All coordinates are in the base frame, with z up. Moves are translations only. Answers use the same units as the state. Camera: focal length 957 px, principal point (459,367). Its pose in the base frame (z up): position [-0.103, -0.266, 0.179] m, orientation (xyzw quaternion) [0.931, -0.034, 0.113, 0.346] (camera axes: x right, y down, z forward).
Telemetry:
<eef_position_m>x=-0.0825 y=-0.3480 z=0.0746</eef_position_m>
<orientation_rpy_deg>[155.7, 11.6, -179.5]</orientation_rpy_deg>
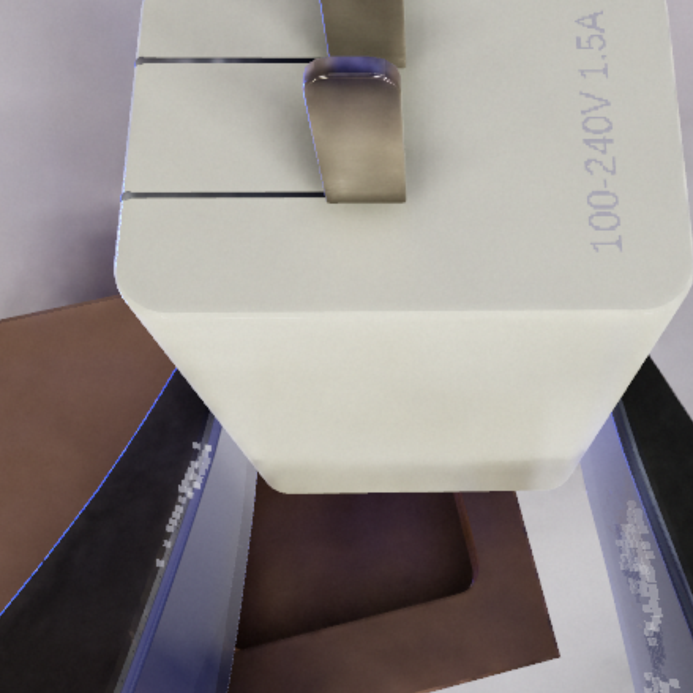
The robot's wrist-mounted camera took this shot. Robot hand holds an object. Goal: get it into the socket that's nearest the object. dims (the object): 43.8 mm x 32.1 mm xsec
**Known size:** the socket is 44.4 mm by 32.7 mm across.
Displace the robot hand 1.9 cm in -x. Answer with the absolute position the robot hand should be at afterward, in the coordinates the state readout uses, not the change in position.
x=-0.1015 y=-0.3480 z=0.0746
